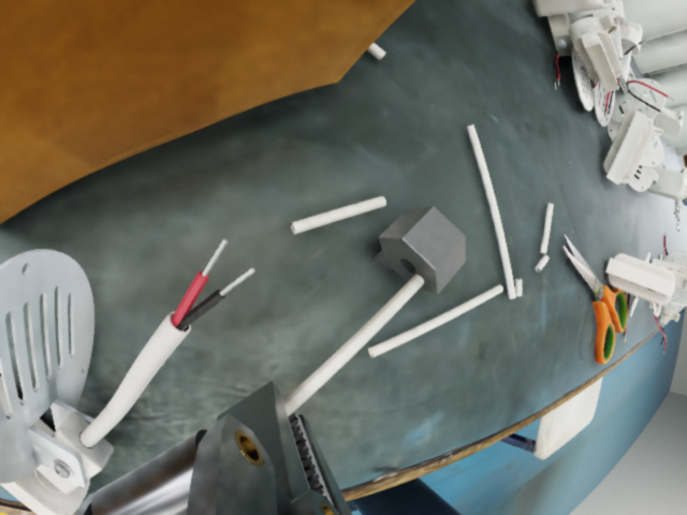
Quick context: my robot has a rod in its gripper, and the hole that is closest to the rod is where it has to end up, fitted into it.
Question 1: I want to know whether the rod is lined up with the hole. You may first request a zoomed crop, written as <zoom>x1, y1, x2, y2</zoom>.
<zoom>360, 250, 470, 360</zoom>
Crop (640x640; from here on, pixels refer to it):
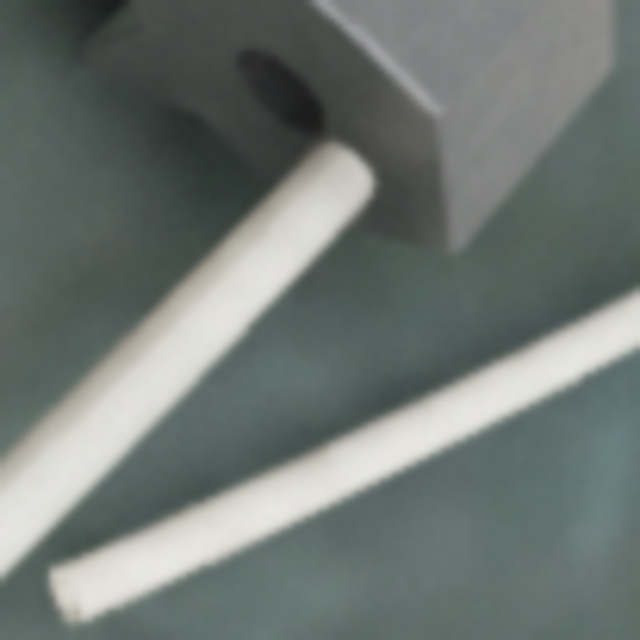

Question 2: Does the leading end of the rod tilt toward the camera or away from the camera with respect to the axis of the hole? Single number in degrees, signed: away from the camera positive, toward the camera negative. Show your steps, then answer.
If it were straight, the rod would be seen about 67° from end-on
It's seen about 56° from end-on
Its tail end leans 67 - 56 = 11° toward the camera, so its leading end points away from the camera
=> 11
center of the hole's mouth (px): (280, 91)
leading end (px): (343, 171)
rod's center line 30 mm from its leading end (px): (69, 449)
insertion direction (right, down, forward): [0.70, -0.66, 0.28]
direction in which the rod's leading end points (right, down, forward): [0.69, -0.56, 0.46]
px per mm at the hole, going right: 13.8
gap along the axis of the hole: 1.4 mm
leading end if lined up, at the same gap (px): (268, 104)
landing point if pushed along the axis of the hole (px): (355, 158)
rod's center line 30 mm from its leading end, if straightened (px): (58, 475)
